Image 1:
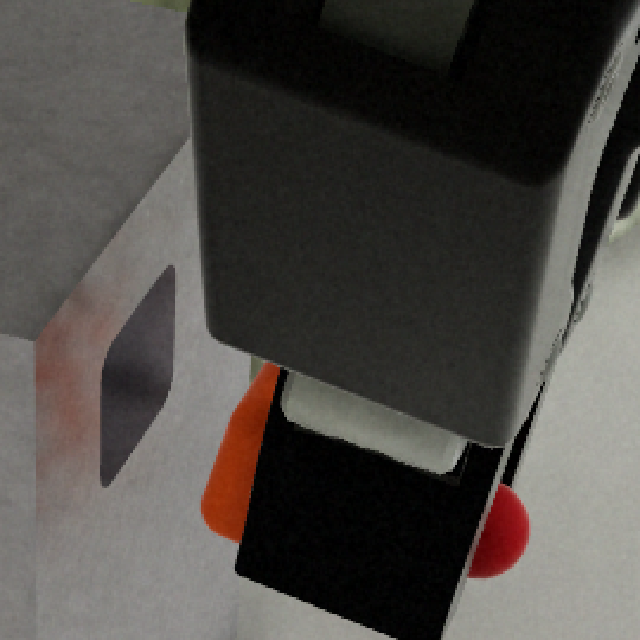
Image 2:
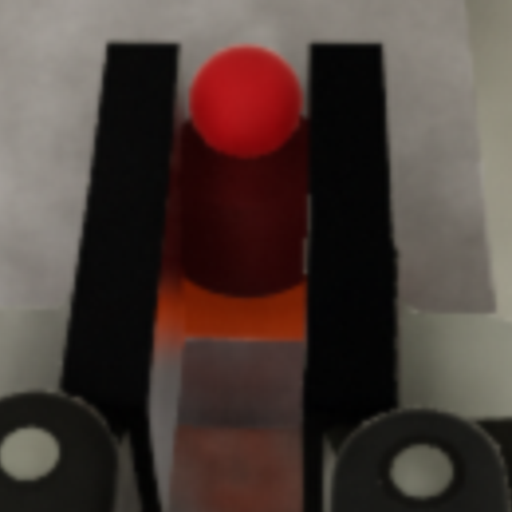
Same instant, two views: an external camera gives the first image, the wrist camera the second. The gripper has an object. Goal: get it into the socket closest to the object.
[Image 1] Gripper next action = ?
Swing the object's tail end 10 degrees toward the top of the picture and 9 degrees toward the viewer, pivoting on its leading end. Shift the object 2.0 mm toward the top of the picture and 2.0 mm toward the viewer. Then push it straight in.
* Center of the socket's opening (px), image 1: (138, 375)
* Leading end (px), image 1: (239, 420)
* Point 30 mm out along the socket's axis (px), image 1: (427, 446)
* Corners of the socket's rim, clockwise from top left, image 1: (176, 251), (173, 392), (99, 500), (100, 356)
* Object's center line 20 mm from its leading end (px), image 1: (423, 504)
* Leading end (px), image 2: (248, 287)
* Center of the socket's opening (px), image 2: (252, 353)
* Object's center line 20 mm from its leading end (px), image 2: (246, 148)
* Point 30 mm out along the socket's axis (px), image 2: (251, 221)
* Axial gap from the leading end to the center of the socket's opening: 10.6 mm
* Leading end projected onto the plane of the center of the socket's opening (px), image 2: (249, 329)
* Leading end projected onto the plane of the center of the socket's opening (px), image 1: (139, 395)
